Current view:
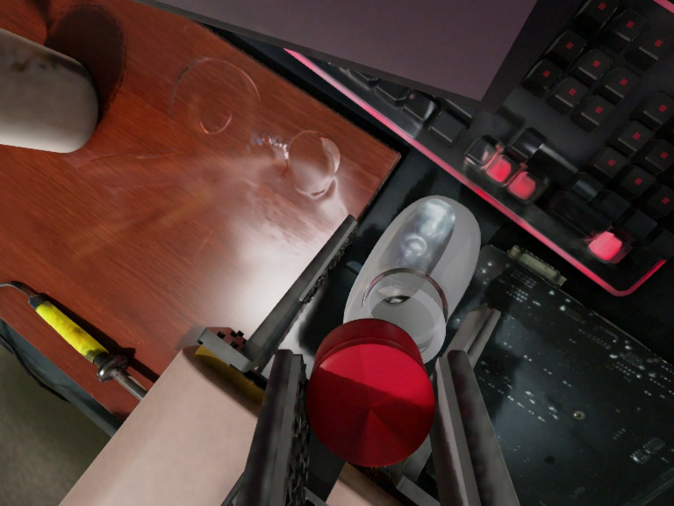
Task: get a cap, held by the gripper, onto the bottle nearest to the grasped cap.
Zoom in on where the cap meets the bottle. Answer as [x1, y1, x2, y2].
[260, 260, 500, 500]
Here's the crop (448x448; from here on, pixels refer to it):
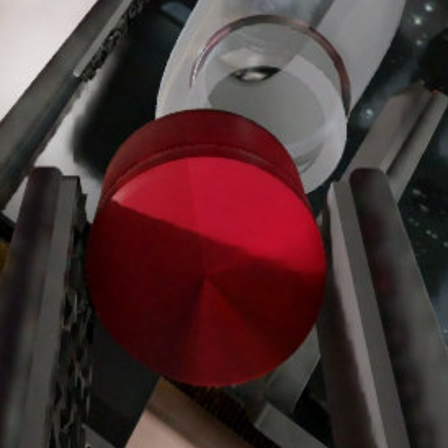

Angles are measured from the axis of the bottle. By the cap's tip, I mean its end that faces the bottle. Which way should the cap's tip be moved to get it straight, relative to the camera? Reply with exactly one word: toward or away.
toward

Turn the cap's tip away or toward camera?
toward

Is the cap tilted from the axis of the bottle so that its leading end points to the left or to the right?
Left

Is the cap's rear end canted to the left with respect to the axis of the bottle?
No

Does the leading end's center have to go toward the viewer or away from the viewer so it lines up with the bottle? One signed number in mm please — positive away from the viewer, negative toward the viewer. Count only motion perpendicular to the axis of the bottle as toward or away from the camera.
-12

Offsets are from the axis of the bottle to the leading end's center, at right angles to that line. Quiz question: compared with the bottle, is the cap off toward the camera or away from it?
Away from it
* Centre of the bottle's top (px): [262, 125]
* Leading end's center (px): [202, 208]
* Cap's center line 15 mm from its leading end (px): [205, 263]
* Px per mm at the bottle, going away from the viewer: 6.2
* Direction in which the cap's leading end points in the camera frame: [0.07, -0.12, 0.99]
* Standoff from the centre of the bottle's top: 8 mm
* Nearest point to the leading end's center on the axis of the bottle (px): [259, 145]
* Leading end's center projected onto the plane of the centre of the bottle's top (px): [210, 184]
